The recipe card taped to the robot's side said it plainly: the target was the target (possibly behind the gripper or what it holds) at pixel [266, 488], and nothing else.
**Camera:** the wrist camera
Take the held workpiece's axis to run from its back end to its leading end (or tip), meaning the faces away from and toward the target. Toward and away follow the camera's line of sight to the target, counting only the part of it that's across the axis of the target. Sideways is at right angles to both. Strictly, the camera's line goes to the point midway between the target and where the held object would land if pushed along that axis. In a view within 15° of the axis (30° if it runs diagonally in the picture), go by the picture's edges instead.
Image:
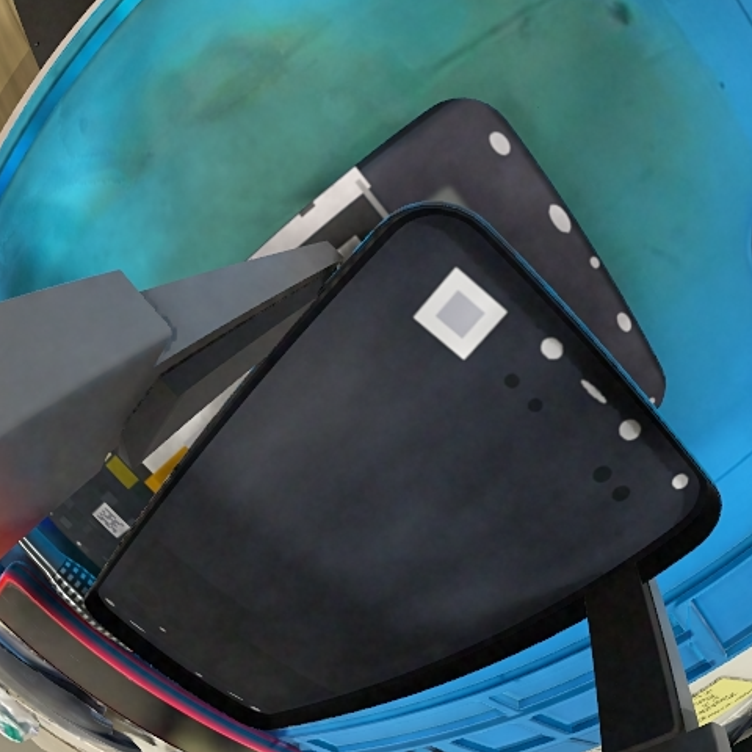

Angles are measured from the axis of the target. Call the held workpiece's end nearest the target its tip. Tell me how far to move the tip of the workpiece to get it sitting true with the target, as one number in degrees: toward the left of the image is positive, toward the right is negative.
6.7°
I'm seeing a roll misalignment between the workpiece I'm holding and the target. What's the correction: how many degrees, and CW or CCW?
8.4° CW
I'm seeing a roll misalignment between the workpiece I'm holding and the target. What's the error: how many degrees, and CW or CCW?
8.4° CCW
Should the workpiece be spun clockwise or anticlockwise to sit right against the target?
clockwise
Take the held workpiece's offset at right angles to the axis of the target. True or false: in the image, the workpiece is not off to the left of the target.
True
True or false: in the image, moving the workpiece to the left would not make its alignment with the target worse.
True
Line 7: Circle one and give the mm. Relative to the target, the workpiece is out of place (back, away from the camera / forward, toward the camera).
Back, away from the camera, 18.6 mm
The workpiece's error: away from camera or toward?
Away from the camera.
